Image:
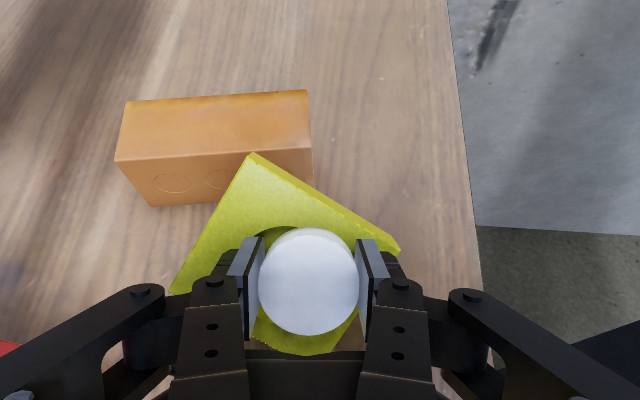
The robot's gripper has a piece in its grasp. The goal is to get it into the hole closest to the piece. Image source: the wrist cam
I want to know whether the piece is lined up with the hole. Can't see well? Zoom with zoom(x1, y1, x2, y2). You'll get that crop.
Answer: zoom(170, 110, 420, 360)
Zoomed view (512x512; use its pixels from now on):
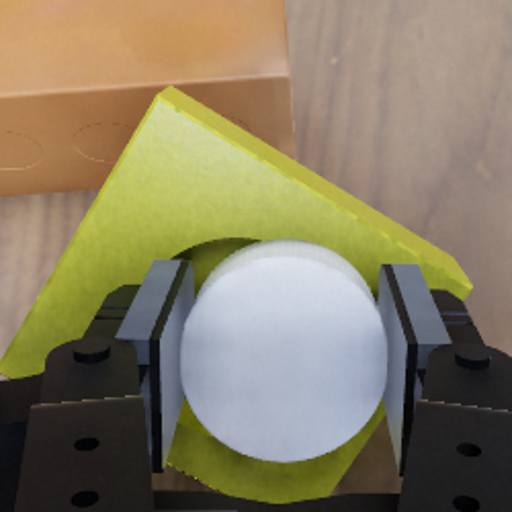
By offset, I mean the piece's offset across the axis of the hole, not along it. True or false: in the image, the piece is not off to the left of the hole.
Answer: True
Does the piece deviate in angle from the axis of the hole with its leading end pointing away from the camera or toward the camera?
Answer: Away
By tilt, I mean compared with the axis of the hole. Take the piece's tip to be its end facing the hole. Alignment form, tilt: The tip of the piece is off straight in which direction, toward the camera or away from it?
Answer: The tip is off straight by 5.9° away from the camera.
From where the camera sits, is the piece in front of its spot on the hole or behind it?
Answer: in front
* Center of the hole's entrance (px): (237, 341)
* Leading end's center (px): (285, 331)
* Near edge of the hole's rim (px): (243, 237)
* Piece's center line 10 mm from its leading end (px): (284, 347)
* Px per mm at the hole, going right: 5.0
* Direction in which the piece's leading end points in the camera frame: [-0.02, -0.11, 0.99]
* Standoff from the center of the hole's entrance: 4.0 mm
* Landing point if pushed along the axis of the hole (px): (285, 323)
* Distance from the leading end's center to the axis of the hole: 10.1 mm
